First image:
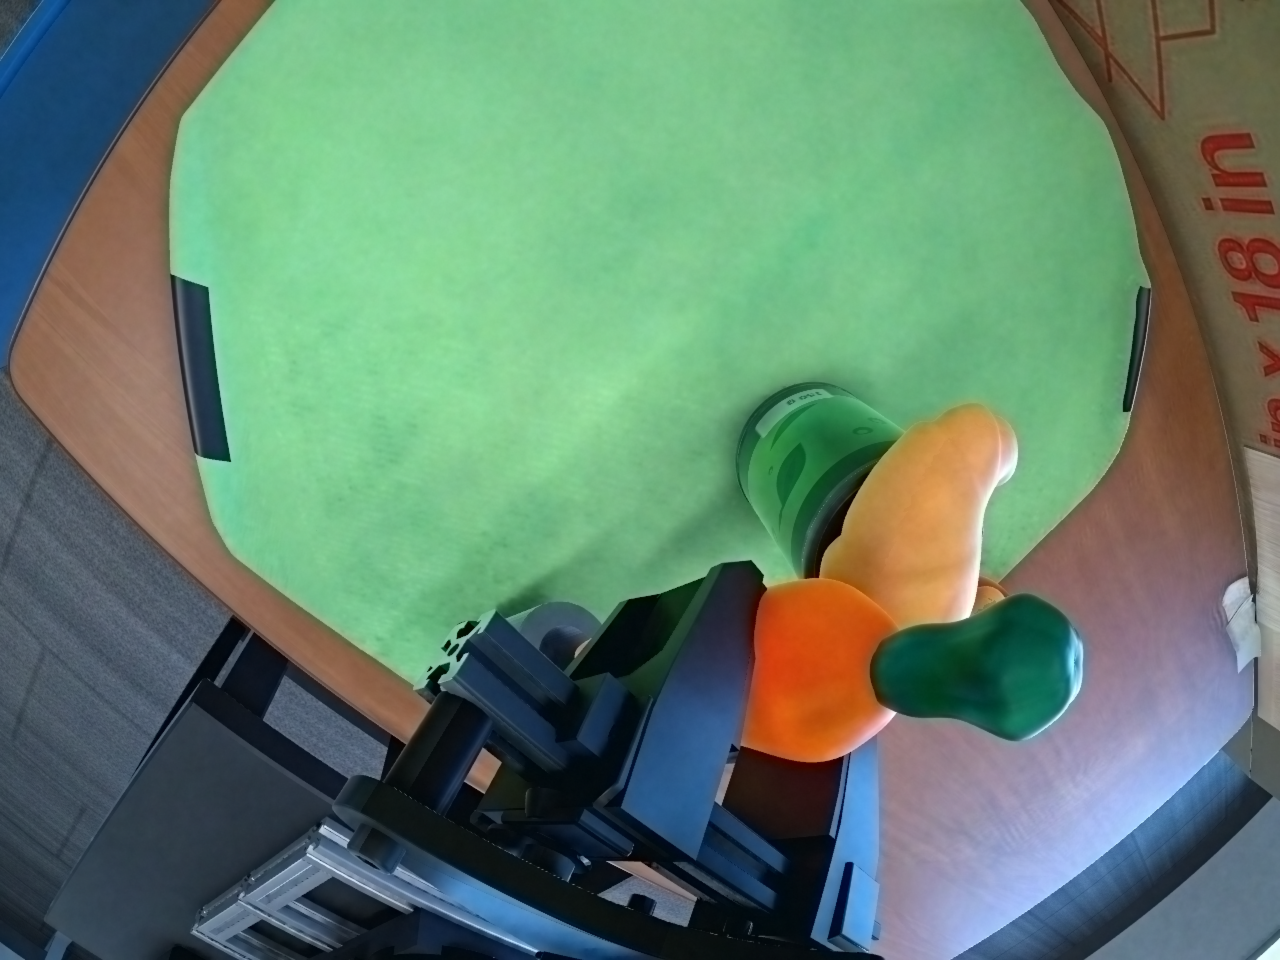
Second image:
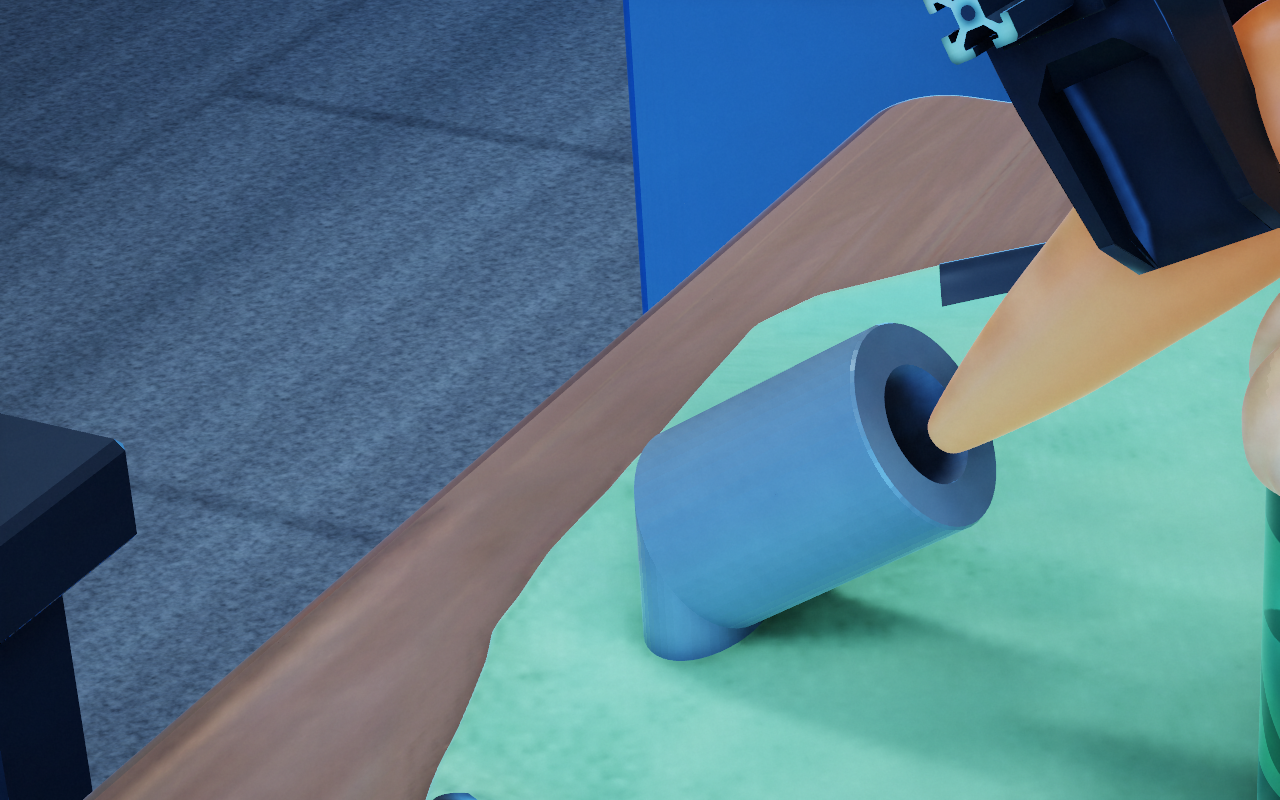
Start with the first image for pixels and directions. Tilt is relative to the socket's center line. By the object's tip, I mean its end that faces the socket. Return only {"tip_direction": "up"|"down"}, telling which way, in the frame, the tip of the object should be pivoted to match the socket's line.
{"tip_direction": "down"}

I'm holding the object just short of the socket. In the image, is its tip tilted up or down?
Up

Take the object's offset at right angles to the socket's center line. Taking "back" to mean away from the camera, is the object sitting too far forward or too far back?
too far back

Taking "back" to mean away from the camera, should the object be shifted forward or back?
forward

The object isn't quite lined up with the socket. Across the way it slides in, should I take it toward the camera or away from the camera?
toward

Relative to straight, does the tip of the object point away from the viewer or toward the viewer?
away
